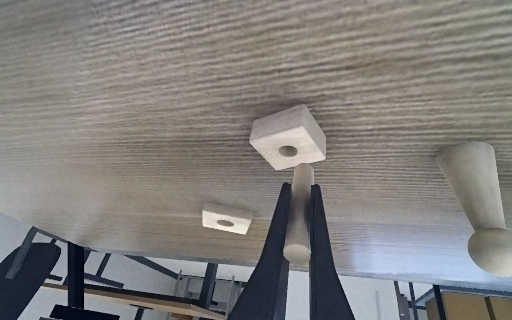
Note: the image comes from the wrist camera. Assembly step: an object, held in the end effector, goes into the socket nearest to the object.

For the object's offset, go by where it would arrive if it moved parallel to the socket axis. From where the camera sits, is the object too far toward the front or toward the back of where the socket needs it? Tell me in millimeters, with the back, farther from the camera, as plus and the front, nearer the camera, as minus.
-5.2 mm
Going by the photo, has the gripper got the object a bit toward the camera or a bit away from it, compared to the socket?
A bit toward the camera, 5.2 mm.
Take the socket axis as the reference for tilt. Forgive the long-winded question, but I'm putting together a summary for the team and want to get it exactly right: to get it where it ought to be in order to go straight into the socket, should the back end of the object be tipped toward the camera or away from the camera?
Away
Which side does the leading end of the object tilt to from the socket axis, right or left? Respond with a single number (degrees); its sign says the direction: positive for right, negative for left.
1
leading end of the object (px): (304, 170)
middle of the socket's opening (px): (287, 151)
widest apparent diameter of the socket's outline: 19 px
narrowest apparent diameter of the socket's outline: 11 px
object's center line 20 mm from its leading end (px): (302, 197)
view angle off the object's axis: 33°
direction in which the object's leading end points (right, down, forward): [0.19, -0.51, 0.84]
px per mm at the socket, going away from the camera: 1.2
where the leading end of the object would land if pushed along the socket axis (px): (305, 147)
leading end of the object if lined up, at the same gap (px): (285, 174)
